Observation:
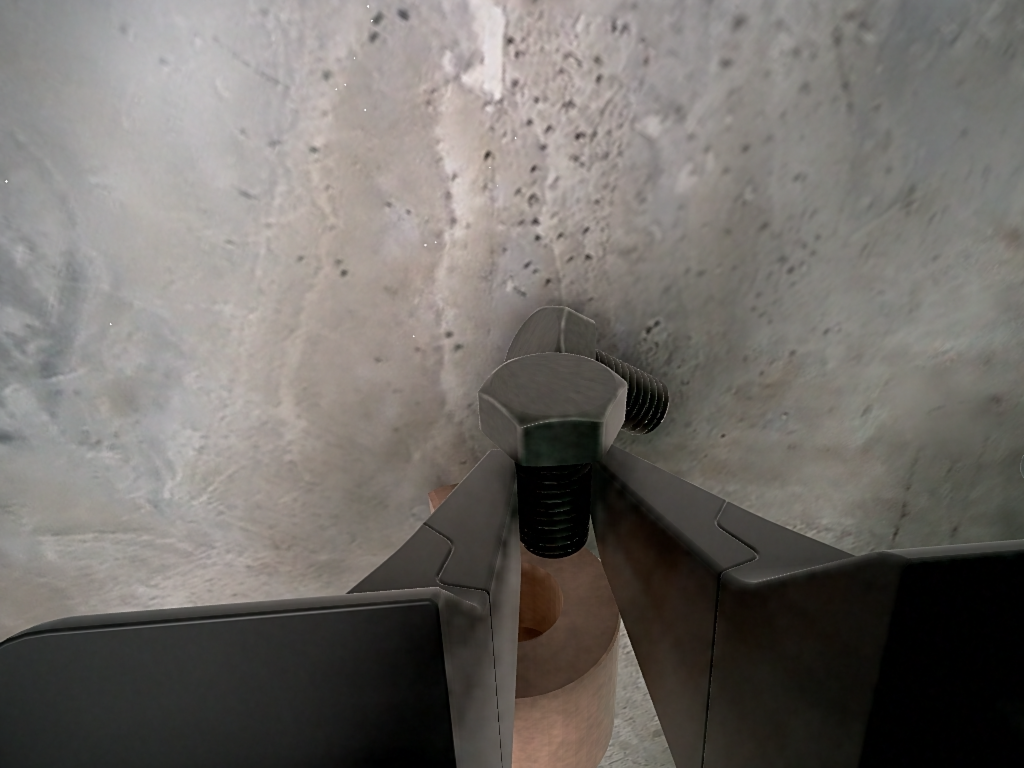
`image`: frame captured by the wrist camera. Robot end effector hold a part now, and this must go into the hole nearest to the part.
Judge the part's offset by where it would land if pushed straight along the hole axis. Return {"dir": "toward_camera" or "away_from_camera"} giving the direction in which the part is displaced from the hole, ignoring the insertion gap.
{"dir": "away_from_camera"}
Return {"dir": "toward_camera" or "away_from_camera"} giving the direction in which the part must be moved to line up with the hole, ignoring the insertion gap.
{"dir": "toward_camera"}
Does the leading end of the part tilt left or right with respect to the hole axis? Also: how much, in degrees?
Left, 1°
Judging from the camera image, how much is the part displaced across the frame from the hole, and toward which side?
8.2 mm toward the right
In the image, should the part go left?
Yes
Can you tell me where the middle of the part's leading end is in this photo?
x=553, y=535
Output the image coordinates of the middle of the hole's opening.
x=513, y=599
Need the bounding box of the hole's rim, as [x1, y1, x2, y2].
[464, 562, 563, 642]
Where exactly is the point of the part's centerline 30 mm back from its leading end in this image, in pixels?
x=554, y=401
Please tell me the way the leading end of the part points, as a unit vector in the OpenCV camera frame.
[0.03, 0.86, 0.50]
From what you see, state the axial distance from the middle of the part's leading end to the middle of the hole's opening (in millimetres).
13.8 mm
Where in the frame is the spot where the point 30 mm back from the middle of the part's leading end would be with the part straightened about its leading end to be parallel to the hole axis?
x=551, y=400
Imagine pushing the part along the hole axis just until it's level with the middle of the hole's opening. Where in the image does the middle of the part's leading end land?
x=554, y=586
